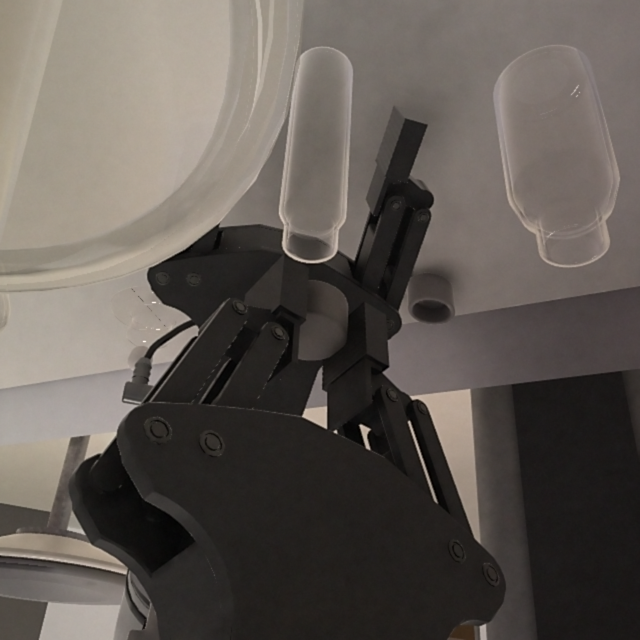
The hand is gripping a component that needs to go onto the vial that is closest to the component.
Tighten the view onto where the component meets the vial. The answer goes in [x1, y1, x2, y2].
[200, 190, 400, 390]
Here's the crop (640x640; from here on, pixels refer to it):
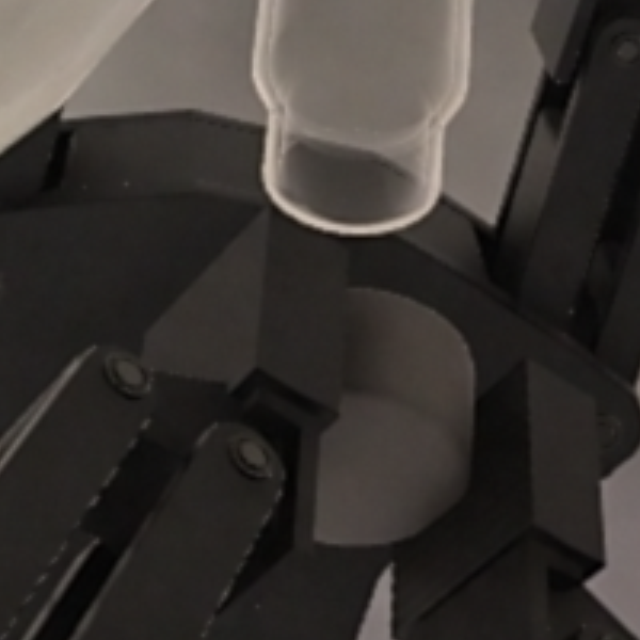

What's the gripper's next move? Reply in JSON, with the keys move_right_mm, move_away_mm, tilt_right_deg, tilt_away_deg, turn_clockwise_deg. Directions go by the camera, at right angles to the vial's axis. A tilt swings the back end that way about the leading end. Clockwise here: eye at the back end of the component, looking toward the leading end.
{"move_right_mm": -1.7, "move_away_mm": -0.8, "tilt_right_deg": 1, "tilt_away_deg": 12, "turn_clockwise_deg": 0}
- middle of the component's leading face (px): (356, 367)
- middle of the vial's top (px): (350, 193)
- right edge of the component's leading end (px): (474, 377)
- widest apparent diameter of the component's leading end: 236 px
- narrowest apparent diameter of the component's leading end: 161 px
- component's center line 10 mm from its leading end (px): (348, 453)
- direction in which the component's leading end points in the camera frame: [0.06, -0.73, 0.68]
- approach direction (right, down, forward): [0.06, -0.85, 0.52]
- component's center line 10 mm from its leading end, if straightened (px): (349, 467)
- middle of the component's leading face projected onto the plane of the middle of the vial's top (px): (368, 200)
